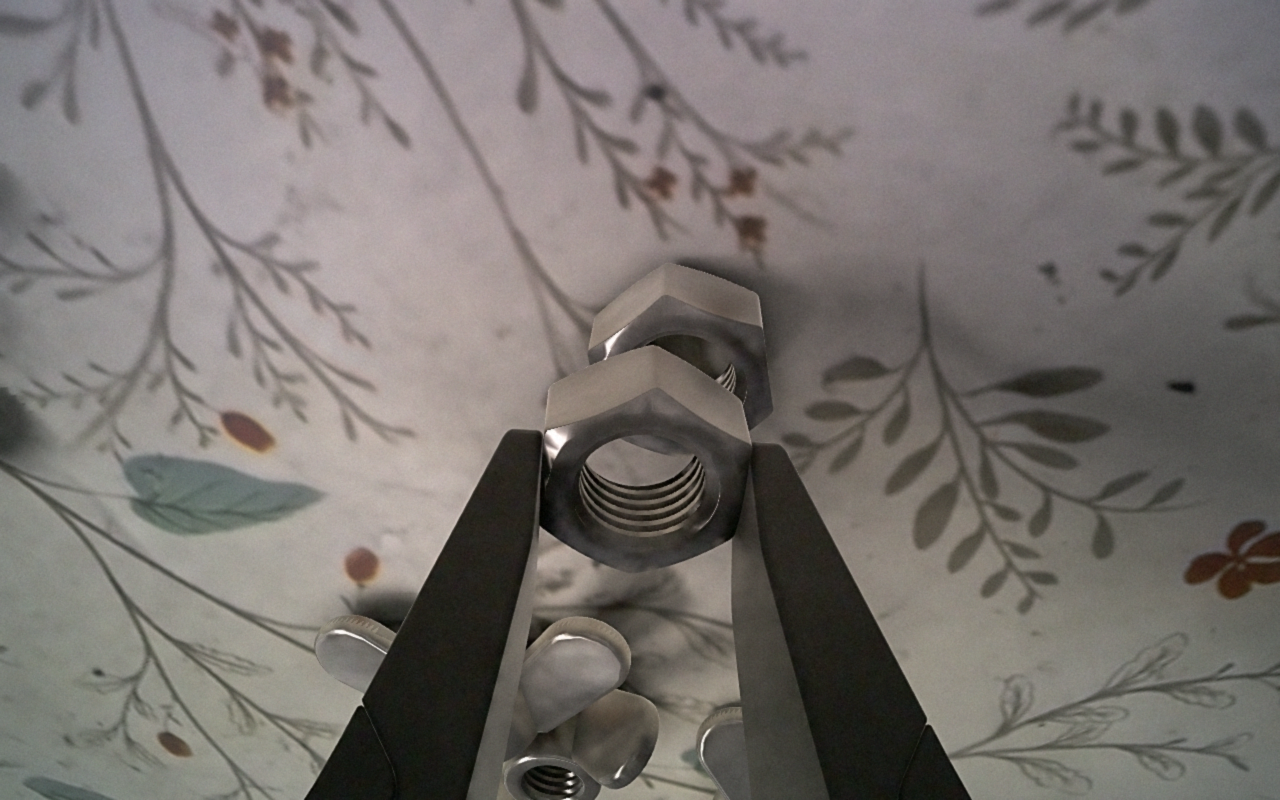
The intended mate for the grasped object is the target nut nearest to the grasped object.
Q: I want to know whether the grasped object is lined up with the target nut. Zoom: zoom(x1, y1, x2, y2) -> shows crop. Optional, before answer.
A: zoom(400, 170, 850, 620)
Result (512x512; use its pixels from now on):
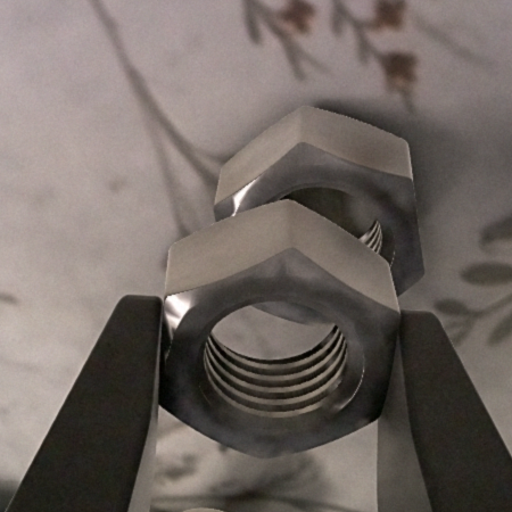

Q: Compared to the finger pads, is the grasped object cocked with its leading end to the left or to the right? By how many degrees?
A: 0°

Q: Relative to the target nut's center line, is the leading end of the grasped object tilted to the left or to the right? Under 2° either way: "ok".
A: left

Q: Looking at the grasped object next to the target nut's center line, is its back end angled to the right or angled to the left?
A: right

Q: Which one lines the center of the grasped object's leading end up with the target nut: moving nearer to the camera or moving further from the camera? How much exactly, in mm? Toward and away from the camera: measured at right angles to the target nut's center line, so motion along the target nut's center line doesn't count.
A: 0.5 mm nearer

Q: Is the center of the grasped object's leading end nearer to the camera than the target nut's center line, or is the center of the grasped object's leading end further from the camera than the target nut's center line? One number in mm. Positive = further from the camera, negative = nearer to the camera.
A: 0.5

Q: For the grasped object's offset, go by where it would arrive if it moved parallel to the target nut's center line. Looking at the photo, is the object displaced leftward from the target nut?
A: Yes

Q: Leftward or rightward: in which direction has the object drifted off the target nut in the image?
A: Leftward

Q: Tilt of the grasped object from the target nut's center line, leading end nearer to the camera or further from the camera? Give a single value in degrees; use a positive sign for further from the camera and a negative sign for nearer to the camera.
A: 2

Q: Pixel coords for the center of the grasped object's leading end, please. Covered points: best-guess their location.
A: [273, 299]

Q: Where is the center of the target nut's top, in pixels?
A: [319, 247]

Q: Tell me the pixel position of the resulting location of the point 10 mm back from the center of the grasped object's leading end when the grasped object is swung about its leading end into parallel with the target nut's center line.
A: [268, 357]

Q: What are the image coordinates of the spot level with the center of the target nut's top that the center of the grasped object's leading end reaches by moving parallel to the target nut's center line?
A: [277, 249]

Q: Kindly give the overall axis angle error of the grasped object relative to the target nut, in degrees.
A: 5
